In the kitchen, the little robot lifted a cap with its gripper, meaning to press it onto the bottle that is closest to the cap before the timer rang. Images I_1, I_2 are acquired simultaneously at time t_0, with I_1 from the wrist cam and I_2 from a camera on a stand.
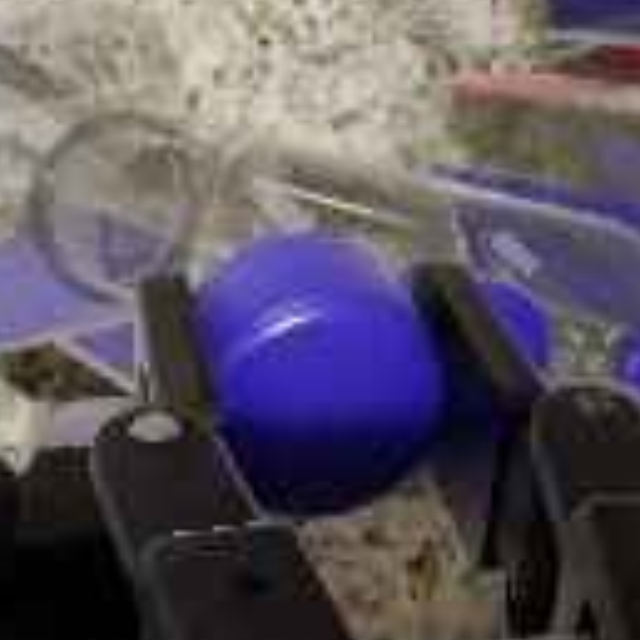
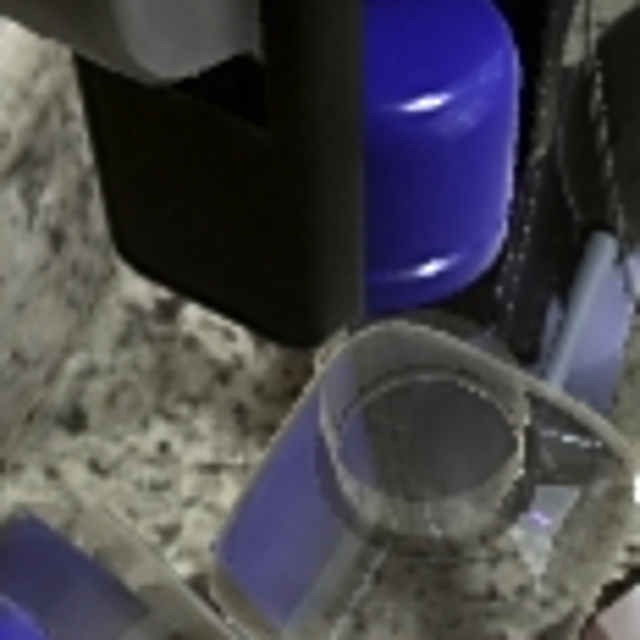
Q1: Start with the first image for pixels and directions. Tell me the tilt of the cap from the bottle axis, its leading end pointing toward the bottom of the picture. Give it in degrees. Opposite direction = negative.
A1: -18

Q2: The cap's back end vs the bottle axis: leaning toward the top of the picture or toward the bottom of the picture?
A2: down

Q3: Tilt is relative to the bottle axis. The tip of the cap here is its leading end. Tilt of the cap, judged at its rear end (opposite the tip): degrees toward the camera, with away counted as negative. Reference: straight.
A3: 15°

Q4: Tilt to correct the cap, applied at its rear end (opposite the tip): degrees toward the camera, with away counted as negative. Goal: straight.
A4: -15°

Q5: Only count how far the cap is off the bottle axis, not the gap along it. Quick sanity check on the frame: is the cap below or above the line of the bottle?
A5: Below

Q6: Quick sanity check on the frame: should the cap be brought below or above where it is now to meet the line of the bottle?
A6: Above

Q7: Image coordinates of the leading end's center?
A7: [294, 344]

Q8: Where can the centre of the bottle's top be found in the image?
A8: [176, 228]

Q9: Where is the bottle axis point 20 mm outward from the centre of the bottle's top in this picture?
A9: [243, 252]

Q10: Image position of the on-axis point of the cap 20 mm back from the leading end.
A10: [326, 420]

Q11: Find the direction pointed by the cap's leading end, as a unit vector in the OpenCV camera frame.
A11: [-0.05, -0.40, 0.92]

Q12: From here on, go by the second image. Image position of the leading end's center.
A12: [346, 207]

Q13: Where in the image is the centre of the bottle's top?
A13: [425, 403]

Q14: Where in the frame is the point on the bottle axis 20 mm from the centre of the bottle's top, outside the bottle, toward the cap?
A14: [419, 336]

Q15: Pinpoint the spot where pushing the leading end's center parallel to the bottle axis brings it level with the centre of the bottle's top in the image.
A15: [373, 356]

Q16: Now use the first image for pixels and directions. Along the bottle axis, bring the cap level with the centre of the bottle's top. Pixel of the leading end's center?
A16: [168, 287]

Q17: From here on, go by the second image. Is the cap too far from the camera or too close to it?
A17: Too far from the camera, by 7 mm.

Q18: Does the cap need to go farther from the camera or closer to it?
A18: Closer to the camera, by 7 mm.
